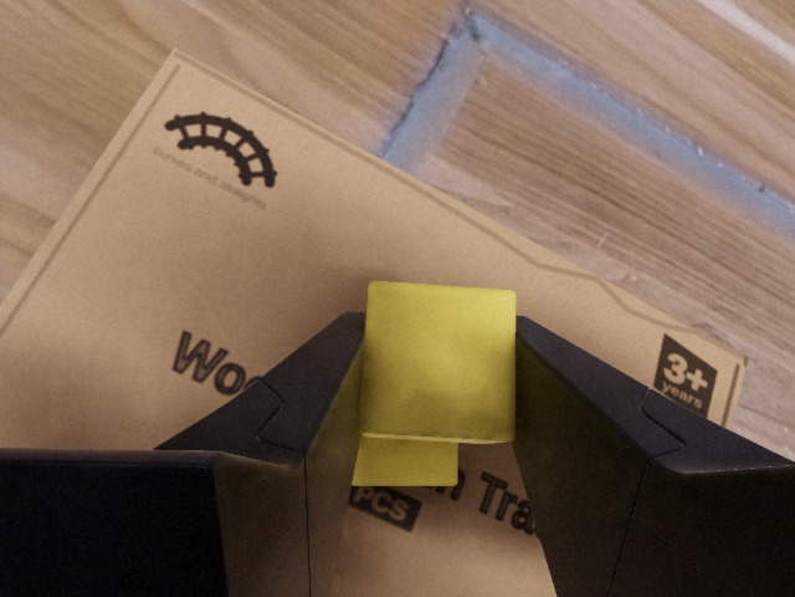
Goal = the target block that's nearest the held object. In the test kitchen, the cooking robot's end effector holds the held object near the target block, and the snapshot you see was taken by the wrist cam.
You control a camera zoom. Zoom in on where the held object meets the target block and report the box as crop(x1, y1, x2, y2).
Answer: crop(240, 220, 550, 530)
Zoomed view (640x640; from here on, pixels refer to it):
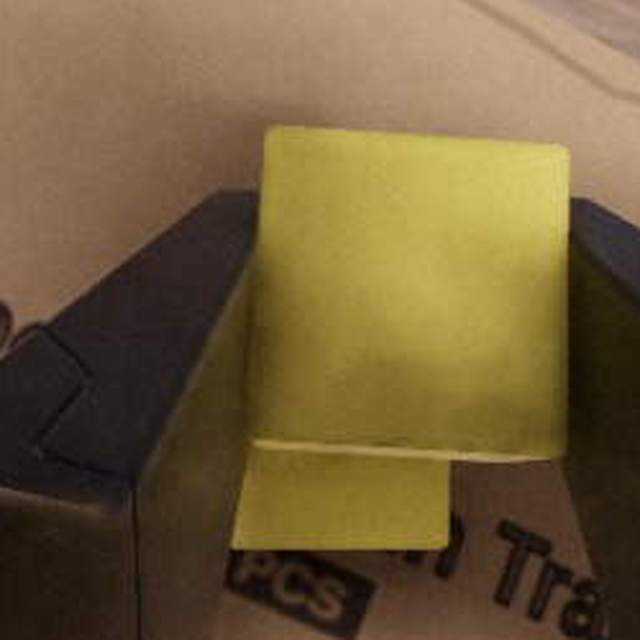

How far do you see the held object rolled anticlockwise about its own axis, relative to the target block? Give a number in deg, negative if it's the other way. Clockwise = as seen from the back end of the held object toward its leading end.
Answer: -2

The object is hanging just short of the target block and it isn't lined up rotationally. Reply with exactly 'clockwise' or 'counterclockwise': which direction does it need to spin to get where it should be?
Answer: counterclockwise

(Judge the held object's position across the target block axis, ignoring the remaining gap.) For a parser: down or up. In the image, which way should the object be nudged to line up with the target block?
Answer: down

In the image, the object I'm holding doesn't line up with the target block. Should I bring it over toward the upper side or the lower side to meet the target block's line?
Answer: lower

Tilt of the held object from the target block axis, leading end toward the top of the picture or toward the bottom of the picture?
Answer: down

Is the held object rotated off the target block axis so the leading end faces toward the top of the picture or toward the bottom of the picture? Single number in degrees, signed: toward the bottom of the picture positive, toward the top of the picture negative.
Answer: 4

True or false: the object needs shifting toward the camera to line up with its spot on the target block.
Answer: True

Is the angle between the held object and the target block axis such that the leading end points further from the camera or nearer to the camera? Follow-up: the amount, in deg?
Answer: further, 12°

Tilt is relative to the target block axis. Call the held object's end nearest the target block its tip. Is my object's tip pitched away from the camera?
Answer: Yes.

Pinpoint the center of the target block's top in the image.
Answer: x=344, y=431

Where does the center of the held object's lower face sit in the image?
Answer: x=386, y=324

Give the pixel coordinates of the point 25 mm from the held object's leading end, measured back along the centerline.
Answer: x=412, y=285

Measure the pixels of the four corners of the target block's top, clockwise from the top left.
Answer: x=236, y=310, x=453, y=320, x=452, y=551, x=226, y=551

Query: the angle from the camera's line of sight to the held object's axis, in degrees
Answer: 9°

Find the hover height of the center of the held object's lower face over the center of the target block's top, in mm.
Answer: 17.0 mm

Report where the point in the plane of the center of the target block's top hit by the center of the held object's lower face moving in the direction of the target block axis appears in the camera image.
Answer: x=341, y=335

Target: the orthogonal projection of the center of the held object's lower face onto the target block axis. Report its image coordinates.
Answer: x=390, y=432

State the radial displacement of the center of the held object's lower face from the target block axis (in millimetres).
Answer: 10.5 mm

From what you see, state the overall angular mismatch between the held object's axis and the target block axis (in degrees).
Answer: 12°
